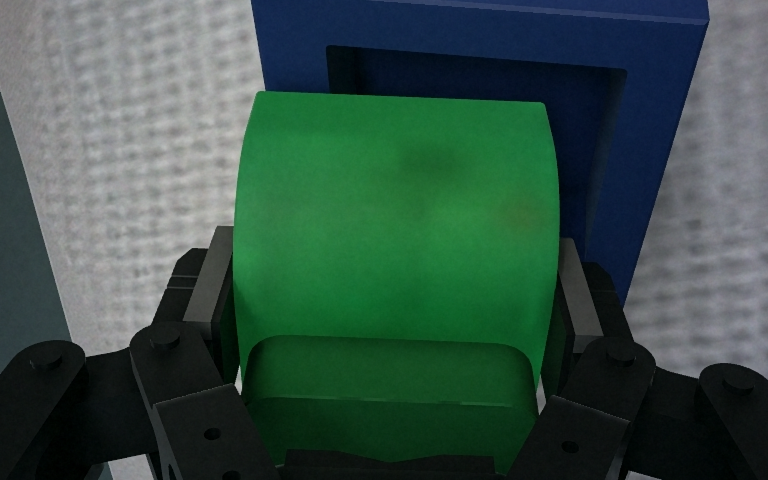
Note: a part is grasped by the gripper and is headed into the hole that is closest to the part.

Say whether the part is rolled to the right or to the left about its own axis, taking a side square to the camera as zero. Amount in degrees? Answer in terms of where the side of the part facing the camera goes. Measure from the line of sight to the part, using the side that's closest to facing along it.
Right, 1°
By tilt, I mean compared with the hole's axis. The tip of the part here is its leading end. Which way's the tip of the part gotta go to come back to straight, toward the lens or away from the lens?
Toward
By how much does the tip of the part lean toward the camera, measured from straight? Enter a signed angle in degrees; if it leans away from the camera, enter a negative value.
-13°
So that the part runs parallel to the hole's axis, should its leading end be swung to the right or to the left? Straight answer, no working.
Right
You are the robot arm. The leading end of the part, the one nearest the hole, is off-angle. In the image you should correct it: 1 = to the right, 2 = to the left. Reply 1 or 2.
1
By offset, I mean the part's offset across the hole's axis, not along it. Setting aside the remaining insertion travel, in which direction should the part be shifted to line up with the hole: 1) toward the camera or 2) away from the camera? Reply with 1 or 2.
1
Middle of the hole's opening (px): [467, 164]
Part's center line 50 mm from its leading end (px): [390, 369]
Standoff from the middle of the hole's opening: 13.6 mm
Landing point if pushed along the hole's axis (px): [403, 172]
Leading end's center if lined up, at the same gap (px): [460, 206]
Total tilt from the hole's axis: 14°
